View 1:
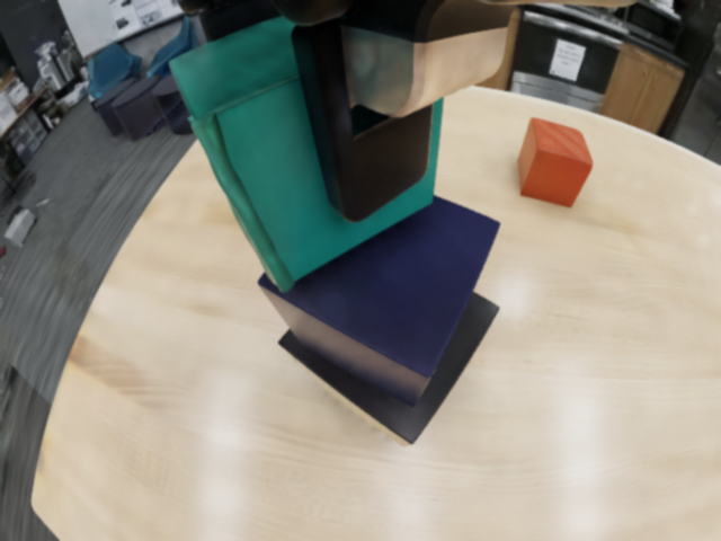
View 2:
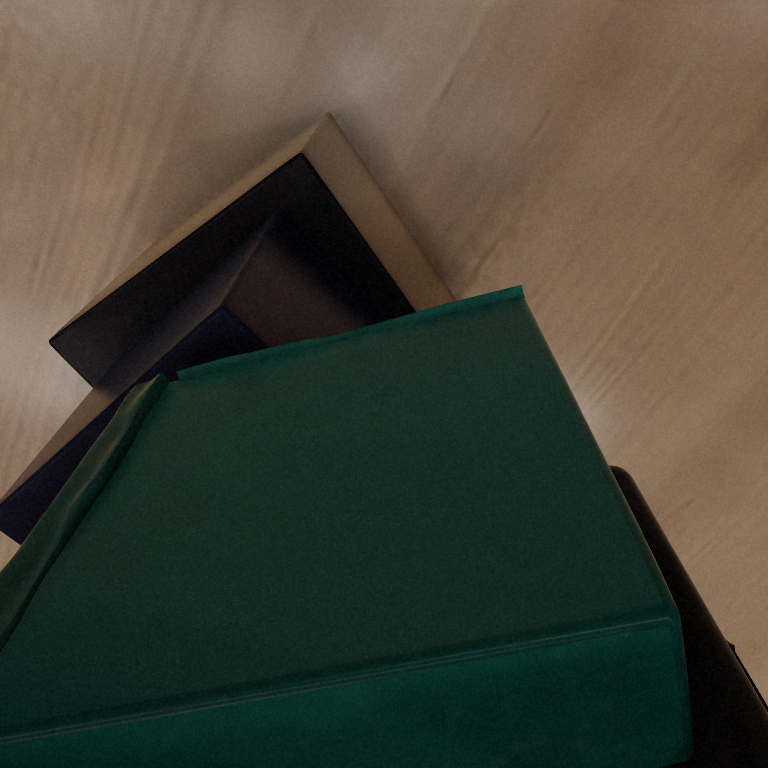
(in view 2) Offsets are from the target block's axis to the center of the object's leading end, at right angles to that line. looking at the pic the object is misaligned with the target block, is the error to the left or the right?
to the right
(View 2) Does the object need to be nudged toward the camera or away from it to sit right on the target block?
Away from it
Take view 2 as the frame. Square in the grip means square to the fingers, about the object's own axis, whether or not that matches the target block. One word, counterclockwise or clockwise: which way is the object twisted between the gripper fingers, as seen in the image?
clockwise
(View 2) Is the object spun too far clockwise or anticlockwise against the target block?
clockwise
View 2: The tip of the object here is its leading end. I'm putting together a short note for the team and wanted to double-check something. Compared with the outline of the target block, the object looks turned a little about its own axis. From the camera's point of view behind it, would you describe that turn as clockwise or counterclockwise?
Clockwise
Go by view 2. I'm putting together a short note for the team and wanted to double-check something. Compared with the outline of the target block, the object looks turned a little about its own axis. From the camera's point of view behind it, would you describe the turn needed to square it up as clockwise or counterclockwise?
Counterclockwise
